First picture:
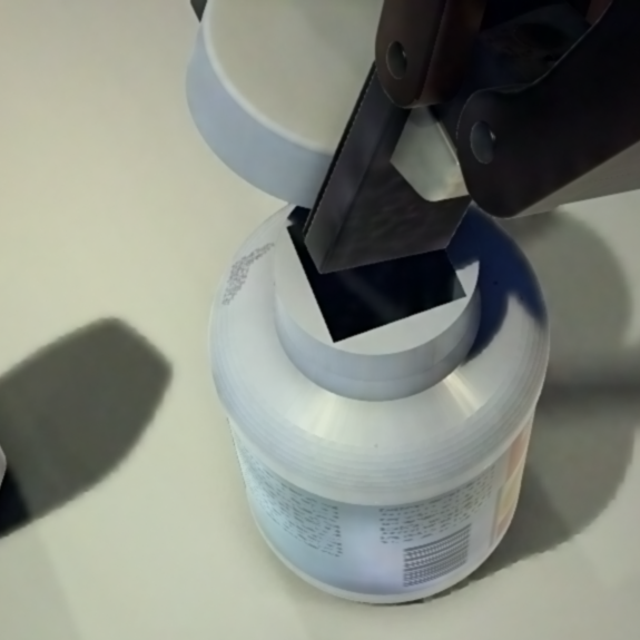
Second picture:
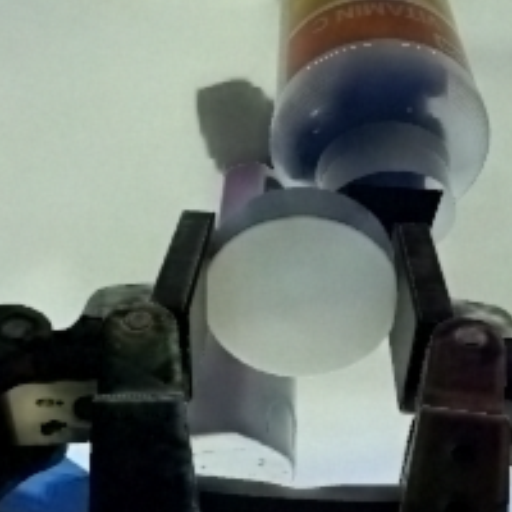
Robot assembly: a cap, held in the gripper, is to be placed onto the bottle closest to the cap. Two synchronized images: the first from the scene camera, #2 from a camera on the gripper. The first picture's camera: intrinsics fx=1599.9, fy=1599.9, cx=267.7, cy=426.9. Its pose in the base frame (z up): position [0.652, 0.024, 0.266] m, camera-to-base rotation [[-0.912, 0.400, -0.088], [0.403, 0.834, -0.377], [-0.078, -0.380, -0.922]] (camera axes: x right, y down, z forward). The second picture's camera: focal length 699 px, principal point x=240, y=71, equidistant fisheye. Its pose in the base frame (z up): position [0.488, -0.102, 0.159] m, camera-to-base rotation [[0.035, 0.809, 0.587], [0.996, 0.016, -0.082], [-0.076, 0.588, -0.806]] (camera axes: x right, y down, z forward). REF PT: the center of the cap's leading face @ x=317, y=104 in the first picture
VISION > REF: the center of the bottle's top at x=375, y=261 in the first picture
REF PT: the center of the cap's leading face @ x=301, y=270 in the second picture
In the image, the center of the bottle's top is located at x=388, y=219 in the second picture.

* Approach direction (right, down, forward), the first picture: [0.08, 0.38, 0.92]
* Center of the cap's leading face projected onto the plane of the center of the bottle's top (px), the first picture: x=322, y=159
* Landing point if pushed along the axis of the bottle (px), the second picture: x=302, y=217

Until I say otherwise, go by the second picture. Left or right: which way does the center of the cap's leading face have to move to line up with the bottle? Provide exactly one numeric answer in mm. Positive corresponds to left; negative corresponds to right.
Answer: -19

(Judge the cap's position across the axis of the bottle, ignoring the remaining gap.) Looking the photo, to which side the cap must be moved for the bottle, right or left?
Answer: Right
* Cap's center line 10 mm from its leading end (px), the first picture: x=336, y=57

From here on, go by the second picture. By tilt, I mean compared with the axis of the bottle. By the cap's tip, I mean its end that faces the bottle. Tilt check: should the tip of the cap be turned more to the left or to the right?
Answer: right
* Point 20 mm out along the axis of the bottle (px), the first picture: x=372, y=192

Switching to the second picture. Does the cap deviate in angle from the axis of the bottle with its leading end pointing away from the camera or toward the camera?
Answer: Away

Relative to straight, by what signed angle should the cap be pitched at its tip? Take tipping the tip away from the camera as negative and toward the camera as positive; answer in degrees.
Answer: +21°
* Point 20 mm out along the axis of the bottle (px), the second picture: x=395, y=290
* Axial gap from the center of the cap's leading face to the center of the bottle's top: 15 mm
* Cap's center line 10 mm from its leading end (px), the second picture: x=300, y=297
